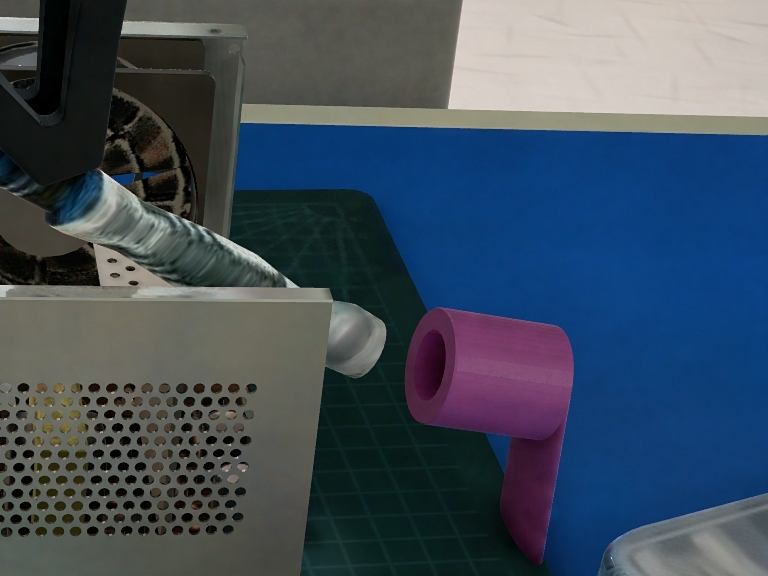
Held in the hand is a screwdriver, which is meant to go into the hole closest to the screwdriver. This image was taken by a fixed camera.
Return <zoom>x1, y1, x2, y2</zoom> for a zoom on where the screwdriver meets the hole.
<zoom>100, 110, 530, 540</zoom>
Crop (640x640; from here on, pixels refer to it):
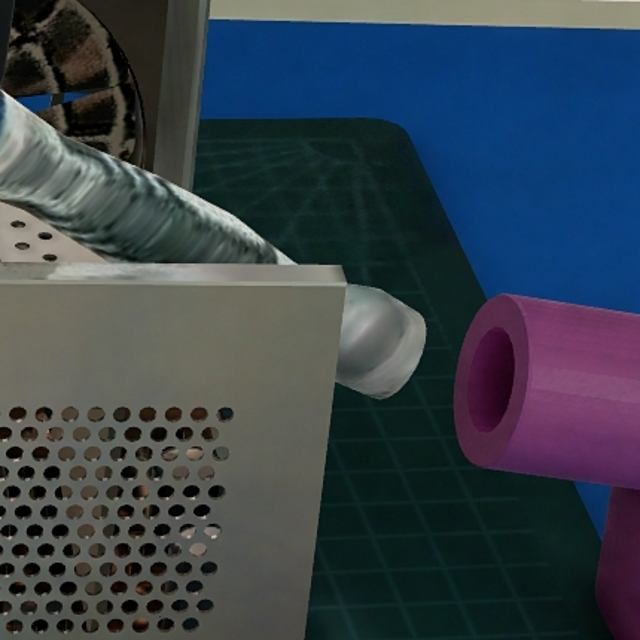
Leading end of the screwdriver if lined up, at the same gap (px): [405, 367]
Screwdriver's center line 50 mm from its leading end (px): [137, 222]
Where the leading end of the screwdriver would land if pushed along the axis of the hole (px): [484, 369]
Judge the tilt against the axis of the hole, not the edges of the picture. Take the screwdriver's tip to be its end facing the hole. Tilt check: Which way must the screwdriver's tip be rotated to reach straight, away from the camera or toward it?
The tip must be rotated 7° toward the camera.
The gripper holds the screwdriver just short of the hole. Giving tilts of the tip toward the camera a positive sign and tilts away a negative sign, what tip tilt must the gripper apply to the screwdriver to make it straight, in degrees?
+7°
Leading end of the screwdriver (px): [398, 357]
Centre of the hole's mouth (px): [490, 380]
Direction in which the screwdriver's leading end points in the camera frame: [0.78, 0.41, 0.48]
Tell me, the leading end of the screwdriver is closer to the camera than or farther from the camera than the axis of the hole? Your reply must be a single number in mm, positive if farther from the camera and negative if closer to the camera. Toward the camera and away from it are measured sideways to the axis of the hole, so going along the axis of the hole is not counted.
3
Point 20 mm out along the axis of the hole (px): [373, 362]
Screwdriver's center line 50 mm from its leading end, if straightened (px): [96, 312]
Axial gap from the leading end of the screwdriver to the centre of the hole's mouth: 15 mm
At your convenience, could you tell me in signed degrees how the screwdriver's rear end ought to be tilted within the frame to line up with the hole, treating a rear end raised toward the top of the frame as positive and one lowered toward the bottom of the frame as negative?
-16°
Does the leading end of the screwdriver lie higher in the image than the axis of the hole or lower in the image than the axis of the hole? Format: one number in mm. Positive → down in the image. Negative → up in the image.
-1
